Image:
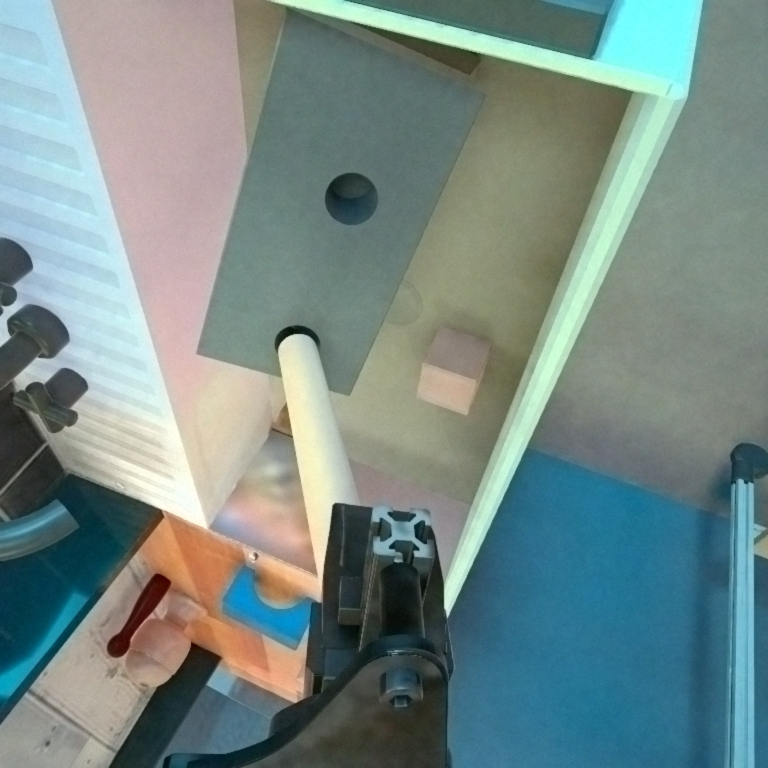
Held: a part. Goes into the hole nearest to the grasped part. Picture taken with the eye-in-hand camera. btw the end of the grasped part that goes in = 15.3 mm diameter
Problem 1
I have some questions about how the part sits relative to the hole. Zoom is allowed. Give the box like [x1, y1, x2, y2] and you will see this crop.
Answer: [190, 260, 370, 440]
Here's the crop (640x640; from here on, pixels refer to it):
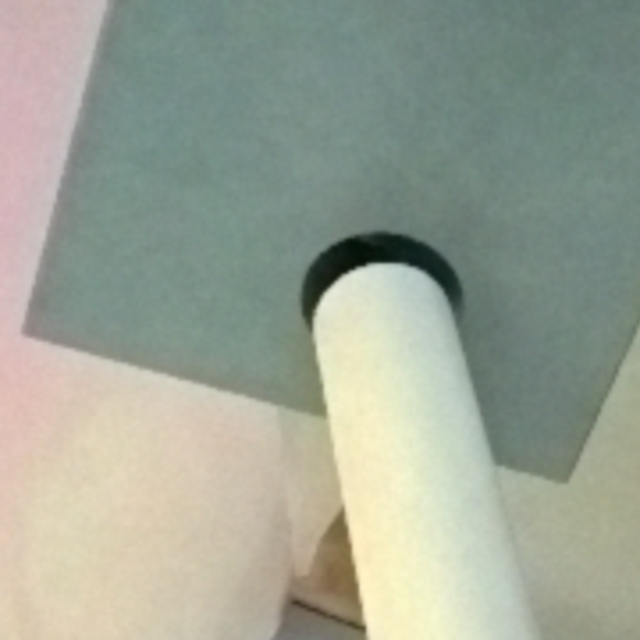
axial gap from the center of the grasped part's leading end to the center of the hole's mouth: 7.4 mm
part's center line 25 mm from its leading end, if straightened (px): (369, 461)
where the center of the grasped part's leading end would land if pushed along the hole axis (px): (386, 284)
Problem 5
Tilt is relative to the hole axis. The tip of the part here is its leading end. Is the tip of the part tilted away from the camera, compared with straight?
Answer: Yes
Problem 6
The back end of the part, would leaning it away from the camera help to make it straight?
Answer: Yes
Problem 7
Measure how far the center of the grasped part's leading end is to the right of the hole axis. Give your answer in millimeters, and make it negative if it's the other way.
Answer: 0.2
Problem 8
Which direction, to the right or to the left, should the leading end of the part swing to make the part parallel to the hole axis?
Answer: right
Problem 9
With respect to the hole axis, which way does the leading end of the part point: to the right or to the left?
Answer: left
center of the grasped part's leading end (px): (382, 321)
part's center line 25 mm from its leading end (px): (413, 451)
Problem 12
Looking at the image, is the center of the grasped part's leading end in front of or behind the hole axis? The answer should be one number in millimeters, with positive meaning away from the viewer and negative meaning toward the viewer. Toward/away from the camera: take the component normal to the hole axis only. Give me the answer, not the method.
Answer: -2.4
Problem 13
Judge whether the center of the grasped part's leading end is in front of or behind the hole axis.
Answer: in front
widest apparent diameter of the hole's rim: 164 px
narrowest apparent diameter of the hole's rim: 137 px
